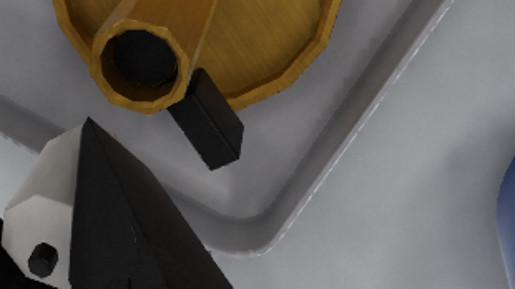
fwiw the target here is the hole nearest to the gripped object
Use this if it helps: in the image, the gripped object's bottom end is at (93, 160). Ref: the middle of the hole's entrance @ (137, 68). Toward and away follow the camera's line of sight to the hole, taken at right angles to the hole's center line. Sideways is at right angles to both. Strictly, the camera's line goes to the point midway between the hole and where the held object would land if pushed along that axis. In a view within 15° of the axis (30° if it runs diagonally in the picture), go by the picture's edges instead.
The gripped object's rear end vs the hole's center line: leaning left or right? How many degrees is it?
1 degree right
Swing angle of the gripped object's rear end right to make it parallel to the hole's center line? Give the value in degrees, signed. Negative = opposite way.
-1
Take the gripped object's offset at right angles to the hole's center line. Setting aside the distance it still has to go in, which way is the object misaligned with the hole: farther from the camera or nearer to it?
Farther
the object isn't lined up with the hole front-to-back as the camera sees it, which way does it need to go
forward, toward the camera
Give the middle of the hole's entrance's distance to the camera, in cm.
14.2 cm
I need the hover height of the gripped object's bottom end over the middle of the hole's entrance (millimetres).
33.8
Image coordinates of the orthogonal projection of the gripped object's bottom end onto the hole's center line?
(93, 149)
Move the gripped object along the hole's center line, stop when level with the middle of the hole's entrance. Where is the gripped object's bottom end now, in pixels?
(136, 76)
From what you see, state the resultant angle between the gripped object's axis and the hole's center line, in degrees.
1
